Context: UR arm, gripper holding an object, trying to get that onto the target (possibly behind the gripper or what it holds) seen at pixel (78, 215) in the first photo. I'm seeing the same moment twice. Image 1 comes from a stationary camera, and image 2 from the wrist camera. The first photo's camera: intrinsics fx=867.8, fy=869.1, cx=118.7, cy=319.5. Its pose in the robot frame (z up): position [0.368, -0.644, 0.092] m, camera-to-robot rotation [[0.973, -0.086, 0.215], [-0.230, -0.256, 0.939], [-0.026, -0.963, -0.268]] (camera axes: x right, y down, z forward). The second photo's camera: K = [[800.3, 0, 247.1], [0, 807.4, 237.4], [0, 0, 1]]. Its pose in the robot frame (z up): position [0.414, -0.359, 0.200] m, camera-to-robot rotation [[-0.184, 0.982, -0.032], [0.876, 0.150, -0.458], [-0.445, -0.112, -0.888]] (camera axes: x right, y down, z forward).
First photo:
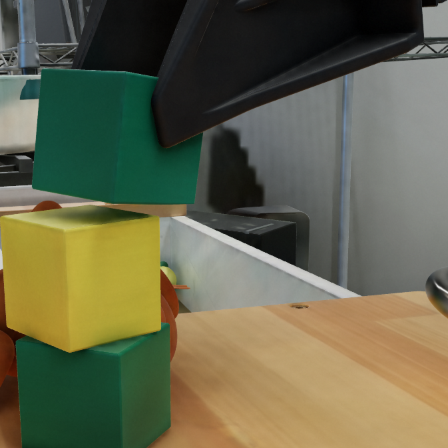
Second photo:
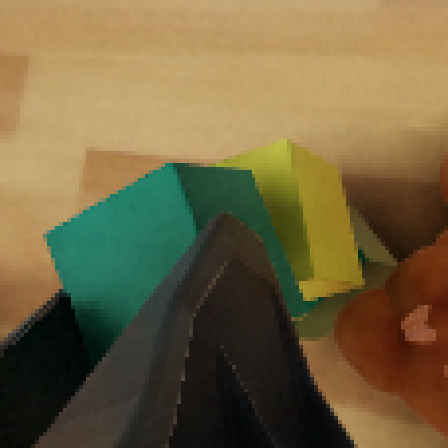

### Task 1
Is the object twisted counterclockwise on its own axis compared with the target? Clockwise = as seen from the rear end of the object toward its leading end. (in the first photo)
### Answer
Yes

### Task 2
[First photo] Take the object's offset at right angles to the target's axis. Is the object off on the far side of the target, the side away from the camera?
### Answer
Yes

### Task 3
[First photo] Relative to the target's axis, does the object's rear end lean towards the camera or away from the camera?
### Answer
Away

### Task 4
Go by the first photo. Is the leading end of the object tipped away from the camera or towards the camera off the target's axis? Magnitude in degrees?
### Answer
Towards, 3°

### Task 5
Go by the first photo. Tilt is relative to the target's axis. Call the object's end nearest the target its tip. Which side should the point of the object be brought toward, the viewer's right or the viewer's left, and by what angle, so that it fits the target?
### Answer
The viewer's right, 8°

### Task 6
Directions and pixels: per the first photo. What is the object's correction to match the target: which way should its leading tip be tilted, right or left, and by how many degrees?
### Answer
Right, 8 degrees

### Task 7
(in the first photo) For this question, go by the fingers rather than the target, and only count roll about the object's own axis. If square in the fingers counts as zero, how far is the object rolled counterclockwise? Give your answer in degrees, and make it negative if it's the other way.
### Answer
3
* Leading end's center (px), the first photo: [113, 197]
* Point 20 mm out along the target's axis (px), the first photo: [75, 132]
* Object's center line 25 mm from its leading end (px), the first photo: [123, 93]
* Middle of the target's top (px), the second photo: [234, 226]
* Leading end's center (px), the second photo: [219, 269]
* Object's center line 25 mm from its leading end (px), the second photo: [148, 279]
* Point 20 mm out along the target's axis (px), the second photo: [183, 211]
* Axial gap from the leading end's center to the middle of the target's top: 3.9 mm
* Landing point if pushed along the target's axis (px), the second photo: [228, 271]
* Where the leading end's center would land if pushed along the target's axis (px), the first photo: [113, 213]

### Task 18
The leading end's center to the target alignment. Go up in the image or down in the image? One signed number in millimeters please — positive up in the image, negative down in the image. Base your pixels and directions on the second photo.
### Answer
9.0

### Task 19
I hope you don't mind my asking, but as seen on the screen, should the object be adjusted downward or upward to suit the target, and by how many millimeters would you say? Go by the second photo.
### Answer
Upward, 9.0 mm
